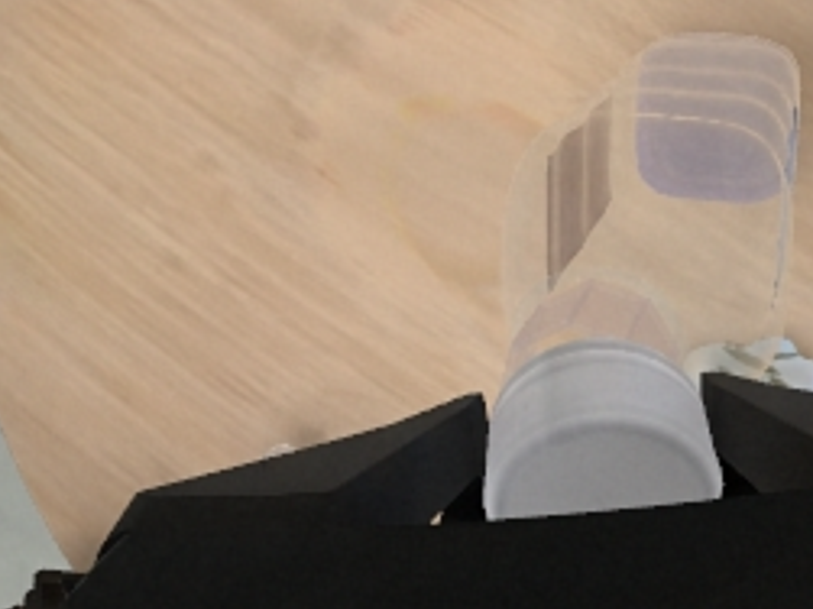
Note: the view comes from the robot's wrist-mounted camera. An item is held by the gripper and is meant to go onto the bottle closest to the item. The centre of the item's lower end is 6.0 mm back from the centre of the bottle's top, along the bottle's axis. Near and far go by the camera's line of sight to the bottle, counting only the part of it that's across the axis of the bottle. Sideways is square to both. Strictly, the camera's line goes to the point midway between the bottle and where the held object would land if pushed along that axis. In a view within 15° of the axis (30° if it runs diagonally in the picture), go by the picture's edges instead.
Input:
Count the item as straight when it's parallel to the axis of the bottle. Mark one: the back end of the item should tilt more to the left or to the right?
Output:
left
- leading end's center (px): [597, 421]
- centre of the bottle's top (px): [578, 398]
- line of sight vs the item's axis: 35.6 degrees
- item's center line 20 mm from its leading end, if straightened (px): [564, 492]
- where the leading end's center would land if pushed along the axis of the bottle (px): [605, 402]
